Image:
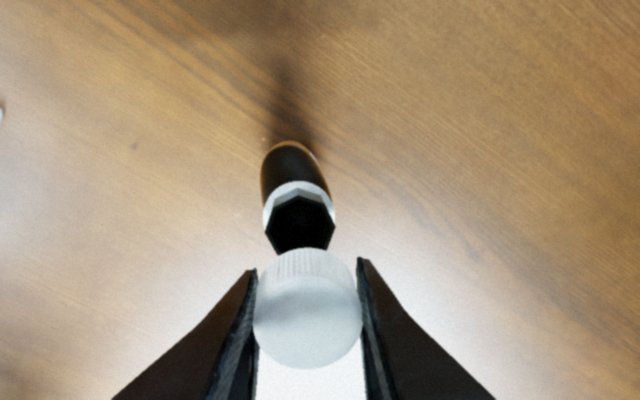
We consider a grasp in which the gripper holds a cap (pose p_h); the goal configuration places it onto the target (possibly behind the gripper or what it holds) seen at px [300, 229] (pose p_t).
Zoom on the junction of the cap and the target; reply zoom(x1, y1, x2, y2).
zoom(230, 190, 440, 400)
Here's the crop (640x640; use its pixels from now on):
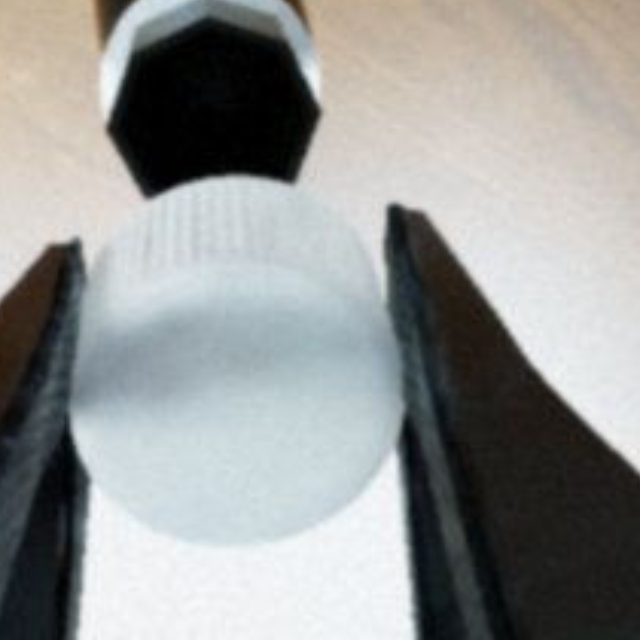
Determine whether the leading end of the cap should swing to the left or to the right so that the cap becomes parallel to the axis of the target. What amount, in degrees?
left, 1°
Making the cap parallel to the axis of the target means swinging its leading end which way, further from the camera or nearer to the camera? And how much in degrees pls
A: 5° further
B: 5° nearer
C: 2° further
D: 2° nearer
C
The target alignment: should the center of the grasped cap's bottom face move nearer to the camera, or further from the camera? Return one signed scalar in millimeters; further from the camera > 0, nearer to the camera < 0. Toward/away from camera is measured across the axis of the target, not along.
-14.5
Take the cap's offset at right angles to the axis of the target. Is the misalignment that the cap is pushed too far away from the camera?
Yes
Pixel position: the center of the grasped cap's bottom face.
(233, 312)
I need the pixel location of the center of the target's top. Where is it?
(215, 121)
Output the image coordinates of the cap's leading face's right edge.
(380, 296)
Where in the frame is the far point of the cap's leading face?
(245, 437)
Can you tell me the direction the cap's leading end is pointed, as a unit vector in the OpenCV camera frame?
[-0.08, -0.27, 0.96]
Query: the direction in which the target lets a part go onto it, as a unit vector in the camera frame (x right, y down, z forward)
[-0.09, -0.24, 0.97]
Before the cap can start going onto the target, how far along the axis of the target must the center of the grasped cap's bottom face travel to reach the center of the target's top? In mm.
18.1 mm
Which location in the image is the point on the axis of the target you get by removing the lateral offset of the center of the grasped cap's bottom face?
(221, 180)
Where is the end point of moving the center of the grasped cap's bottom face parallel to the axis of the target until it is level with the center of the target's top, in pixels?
(225, 235)
